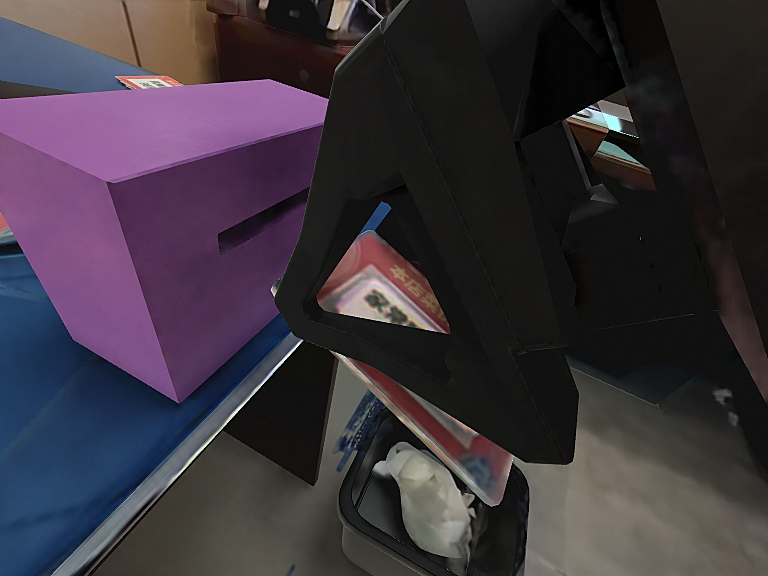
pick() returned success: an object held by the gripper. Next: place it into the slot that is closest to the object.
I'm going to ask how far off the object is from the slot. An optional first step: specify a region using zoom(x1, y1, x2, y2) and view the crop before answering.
zoom(180, 90, 520, 430)
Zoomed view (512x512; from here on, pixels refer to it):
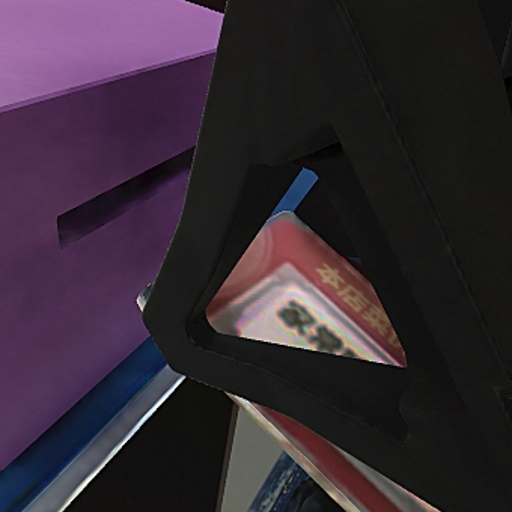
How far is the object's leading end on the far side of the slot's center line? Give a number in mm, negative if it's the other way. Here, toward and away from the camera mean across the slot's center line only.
+4.3
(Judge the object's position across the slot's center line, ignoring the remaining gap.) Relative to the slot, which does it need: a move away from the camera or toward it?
toward
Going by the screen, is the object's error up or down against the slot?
The error is down on the screen.
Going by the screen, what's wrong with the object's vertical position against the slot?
It's low
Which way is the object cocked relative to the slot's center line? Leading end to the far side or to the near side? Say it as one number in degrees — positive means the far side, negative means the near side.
-4
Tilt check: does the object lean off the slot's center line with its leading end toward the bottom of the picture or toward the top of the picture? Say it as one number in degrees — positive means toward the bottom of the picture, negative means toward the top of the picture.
-19
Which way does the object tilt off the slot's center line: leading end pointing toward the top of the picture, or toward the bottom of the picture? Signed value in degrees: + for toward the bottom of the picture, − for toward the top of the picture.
-19
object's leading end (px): (223, 246)
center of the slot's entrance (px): (156, 180)
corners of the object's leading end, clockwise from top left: (138, 289), (287, 208), (282, 216), (133, 299)
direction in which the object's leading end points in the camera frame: [-0.73, -0.68, 0.10]
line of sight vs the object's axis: 73°
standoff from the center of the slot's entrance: 21.4 mm
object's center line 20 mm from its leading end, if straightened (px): (293, 277)
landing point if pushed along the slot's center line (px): (152, 215)
